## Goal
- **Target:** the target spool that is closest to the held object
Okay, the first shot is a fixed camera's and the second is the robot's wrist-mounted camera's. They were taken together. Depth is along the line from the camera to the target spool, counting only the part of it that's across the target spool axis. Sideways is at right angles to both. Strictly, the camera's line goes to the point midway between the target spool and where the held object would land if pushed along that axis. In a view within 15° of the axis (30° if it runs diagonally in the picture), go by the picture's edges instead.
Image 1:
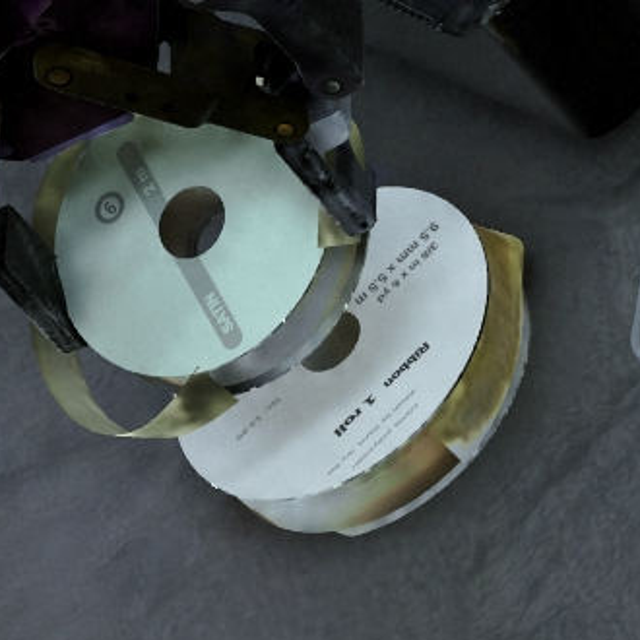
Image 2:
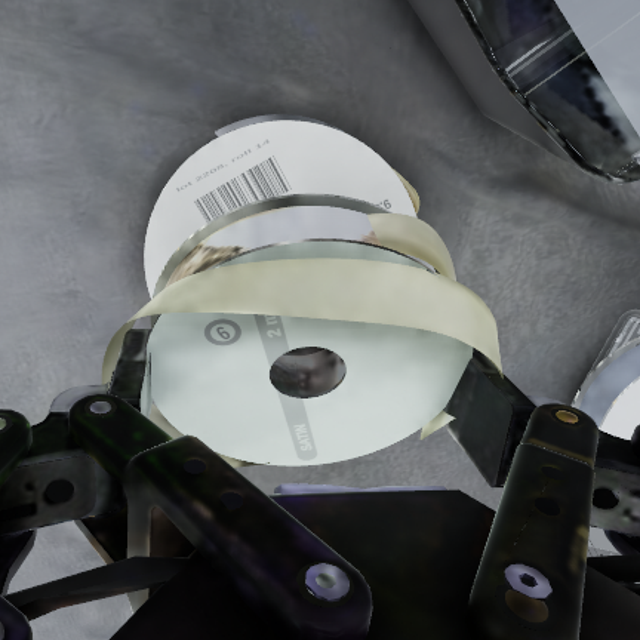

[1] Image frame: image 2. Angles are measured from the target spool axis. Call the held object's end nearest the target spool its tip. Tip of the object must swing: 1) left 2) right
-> 1
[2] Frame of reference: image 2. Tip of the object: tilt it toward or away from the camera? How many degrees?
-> Away, 17°
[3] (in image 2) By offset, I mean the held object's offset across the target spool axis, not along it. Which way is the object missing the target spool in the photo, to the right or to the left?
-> It's missing it to the left.
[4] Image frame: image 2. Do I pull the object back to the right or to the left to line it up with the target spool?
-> right
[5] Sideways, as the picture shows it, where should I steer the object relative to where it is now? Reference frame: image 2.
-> Further right
